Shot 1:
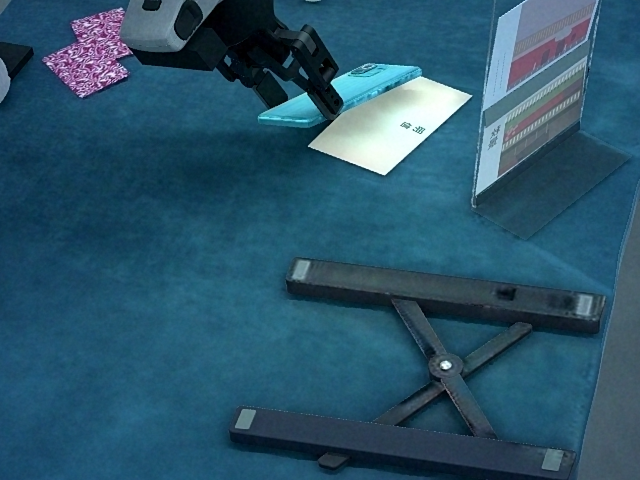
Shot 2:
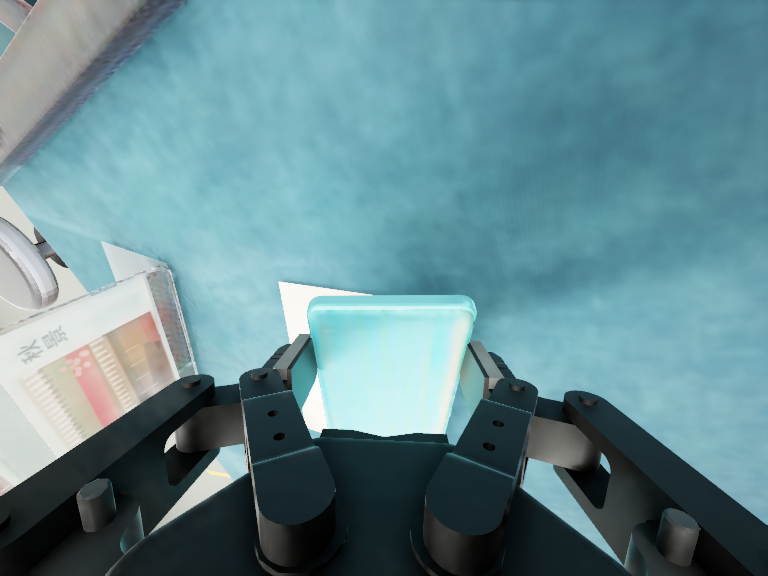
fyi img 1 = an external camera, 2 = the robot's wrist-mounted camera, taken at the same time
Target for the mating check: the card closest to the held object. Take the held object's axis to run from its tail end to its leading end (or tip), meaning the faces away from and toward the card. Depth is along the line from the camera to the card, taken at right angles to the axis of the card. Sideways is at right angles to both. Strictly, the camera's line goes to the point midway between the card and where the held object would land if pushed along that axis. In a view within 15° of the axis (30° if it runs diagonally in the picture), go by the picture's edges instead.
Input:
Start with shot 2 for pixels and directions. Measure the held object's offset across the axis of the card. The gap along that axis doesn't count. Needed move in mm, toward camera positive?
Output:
-36.1 mm
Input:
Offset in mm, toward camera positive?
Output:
36.1 mm
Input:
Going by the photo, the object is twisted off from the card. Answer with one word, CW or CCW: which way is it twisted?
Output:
CW
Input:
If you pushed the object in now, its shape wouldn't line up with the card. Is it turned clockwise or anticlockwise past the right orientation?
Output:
It's turned clockwise past it.
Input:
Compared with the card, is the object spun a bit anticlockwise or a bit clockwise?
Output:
clockwise
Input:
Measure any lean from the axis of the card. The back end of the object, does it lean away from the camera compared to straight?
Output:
Yes
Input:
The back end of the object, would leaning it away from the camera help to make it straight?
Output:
No
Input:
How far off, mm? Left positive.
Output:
-22.7 mm
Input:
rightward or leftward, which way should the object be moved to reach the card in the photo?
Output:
leftward
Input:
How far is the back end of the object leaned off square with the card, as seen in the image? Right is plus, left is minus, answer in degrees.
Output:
20.6°
